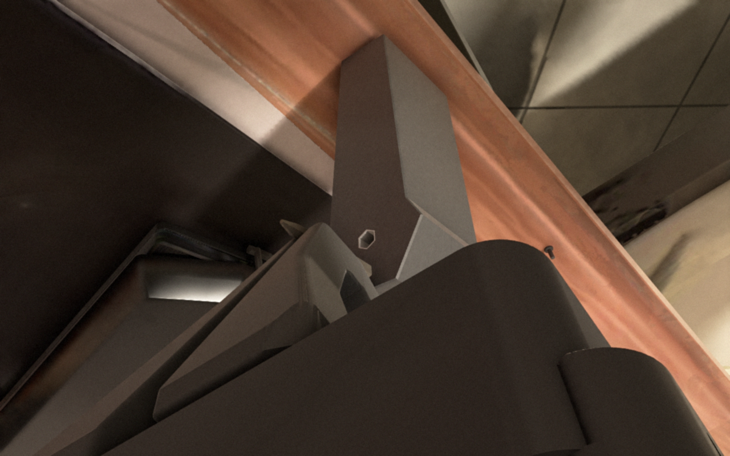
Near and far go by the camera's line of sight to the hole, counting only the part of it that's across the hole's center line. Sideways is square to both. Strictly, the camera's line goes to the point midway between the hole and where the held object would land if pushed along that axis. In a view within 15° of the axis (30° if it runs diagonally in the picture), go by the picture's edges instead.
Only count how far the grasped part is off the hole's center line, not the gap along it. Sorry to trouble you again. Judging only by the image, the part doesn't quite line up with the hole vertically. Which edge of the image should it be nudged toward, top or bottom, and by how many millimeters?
Top, 7.0 mm
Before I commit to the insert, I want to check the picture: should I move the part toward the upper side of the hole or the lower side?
Move it toward the upper side in the picture.
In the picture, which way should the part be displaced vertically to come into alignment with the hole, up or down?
Up
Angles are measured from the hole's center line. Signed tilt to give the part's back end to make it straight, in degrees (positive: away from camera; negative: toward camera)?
+3°
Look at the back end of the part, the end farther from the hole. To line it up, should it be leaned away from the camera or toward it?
Away
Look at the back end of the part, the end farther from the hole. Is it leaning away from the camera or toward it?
Toward it
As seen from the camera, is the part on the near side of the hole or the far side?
near
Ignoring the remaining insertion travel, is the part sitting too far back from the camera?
No.
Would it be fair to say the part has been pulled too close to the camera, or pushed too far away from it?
pulled
